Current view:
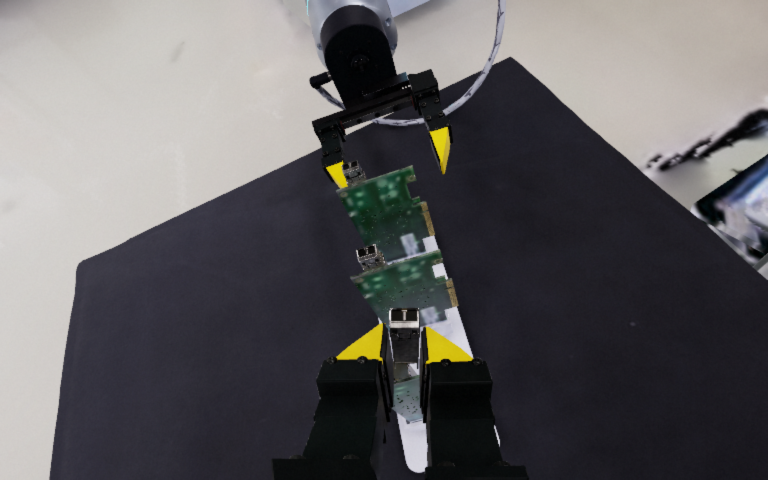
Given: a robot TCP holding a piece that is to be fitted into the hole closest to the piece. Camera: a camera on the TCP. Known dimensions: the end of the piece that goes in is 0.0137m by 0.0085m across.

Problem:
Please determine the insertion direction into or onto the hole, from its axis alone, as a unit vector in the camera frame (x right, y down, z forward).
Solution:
[0.25, 0.52, 0.82]
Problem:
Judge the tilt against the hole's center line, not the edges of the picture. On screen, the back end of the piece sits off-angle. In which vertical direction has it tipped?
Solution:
Up
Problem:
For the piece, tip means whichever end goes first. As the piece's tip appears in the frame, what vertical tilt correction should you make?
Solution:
Tip tilted up
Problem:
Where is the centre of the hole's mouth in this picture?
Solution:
(395, 370)
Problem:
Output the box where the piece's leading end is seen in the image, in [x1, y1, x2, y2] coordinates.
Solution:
[394, 354, 418, 369]
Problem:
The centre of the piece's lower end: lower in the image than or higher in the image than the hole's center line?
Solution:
Higher
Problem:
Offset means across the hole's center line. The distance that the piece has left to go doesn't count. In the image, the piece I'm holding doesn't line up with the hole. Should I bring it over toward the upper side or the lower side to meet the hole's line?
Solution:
lower
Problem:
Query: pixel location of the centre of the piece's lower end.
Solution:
(406, 362)
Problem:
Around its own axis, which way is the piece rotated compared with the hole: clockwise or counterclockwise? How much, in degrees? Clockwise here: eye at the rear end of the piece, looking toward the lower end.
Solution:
Clockwise, 12°
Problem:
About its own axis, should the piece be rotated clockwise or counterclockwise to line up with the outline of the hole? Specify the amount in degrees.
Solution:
Counterclockwise, 12°
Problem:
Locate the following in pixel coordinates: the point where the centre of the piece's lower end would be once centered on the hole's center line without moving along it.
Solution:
(393, 369)
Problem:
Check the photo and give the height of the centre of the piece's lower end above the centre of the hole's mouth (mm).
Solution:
4 mm
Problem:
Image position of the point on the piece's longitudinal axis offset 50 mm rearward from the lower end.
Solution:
(404, 322)
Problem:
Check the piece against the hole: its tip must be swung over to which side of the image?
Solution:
Right
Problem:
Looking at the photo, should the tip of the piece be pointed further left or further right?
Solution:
It should be pointed further right.
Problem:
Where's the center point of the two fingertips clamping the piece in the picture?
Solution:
(404, 339)
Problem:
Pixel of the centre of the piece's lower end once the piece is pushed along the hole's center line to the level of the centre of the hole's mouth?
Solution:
(407, 364)
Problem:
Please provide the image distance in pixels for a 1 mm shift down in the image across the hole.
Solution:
1.8
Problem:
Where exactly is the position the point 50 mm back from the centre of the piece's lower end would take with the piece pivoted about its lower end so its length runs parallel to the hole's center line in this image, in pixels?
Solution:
(384, 332)
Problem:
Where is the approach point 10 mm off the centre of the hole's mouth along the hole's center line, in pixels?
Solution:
(391, 366)
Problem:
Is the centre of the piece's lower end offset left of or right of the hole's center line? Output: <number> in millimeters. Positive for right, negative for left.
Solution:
7
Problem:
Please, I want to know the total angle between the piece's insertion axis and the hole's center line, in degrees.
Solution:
12°
